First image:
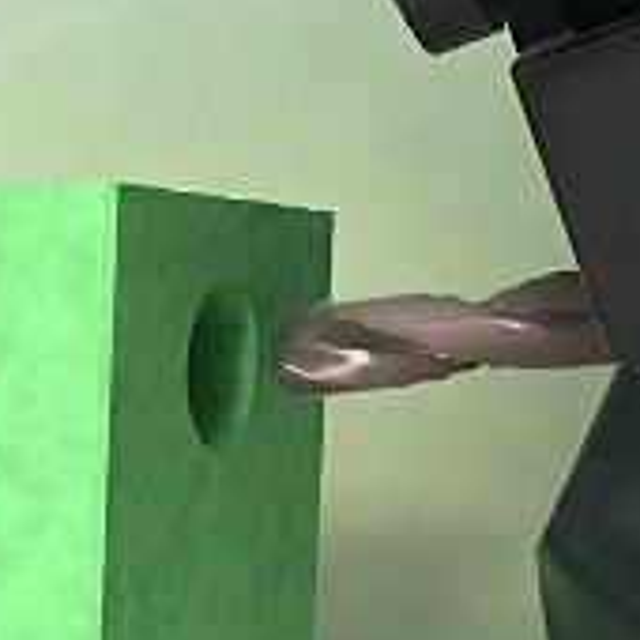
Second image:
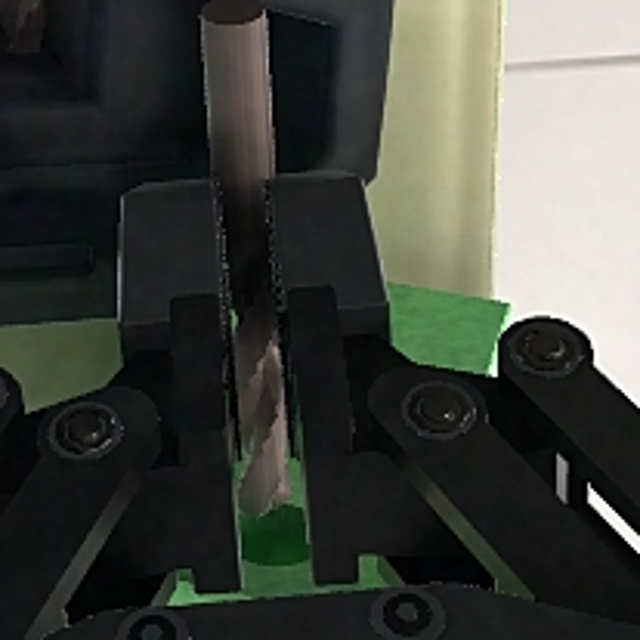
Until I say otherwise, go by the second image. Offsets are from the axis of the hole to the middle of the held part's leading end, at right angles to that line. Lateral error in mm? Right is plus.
-0.7 mm
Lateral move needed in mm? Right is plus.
0.7 mm
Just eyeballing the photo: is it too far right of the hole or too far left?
It's too far left.
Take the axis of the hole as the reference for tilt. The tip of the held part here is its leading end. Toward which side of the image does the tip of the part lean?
Right
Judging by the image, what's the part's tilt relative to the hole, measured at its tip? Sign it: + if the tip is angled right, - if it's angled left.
5°
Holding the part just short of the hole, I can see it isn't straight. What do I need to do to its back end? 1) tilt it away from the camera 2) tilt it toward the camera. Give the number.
1
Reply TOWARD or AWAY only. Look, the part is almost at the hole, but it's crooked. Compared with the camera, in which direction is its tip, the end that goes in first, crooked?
AWAY
